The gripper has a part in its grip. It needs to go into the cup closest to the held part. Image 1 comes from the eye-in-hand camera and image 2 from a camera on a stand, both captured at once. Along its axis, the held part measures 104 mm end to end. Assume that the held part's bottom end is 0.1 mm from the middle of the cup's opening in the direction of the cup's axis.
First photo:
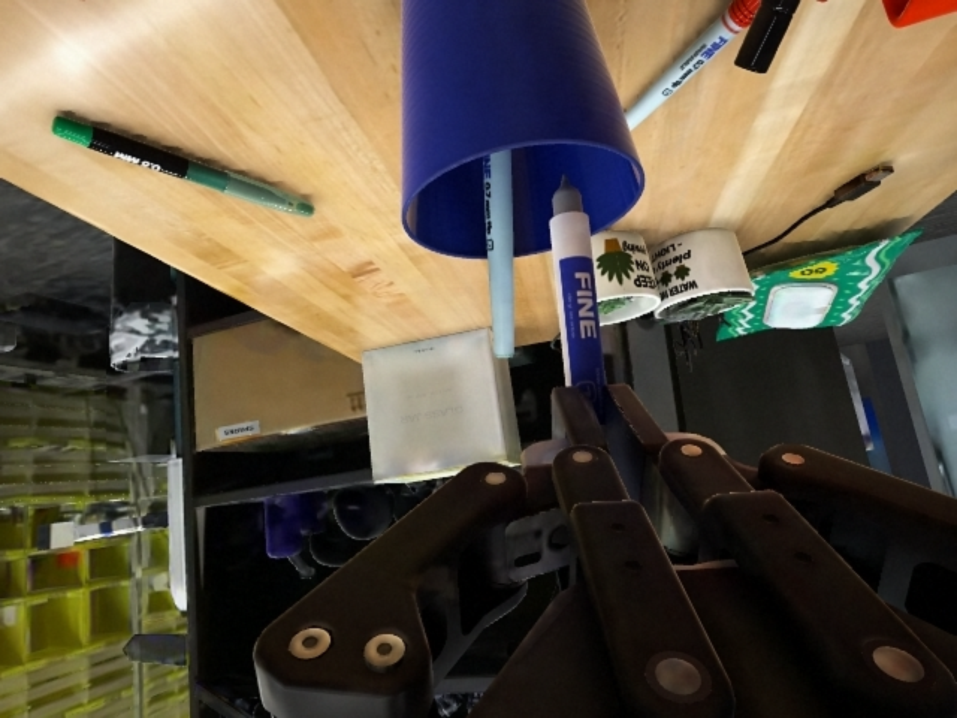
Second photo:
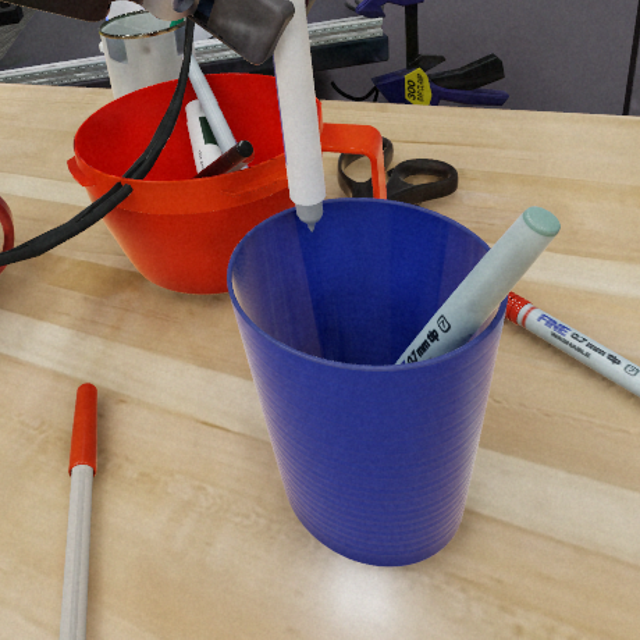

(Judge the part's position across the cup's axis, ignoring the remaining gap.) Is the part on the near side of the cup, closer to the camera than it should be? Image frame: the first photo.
Yes
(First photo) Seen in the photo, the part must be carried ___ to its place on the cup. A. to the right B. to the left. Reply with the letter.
B
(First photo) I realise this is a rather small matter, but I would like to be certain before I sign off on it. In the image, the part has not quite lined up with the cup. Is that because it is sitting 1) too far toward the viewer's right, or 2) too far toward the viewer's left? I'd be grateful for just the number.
1
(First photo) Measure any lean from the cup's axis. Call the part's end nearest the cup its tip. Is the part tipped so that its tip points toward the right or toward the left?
Its tip points toward the right.
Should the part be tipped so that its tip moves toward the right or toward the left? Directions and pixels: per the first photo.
Its tip should move toward the left.
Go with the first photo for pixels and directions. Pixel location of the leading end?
(564, 174)
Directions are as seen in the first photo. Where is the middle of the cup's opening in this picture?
(522, 211)
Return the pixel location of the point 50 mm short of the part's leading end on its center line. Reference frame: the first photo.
(579, 333)
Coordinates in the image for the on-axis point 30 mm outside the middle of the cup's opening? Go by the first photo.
(536, 295)
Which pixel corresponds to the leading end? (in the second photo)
(312, 231)
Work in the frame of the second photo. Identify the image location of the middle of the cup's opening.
(358, 267)
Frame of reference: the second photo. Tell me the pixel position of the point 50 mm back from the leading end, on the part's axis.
(296, 102)
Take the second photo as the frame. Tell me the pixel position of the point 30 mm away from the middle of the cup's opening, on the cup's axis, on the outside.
(353, 183)
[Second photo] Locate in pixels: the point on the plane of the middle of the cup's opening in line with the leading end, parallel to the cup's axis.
(312, 231)
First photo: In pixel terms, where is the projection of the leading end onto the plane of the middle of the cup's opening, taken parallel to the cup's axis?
(564, 174)
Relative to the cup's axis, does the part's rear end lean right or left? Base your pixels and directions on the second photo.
Left
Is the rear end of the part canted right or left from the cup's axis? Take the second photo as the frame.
Left
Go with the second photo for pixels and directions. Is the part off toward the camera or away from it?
away
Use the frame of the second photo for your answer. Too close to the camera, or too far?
Too far.
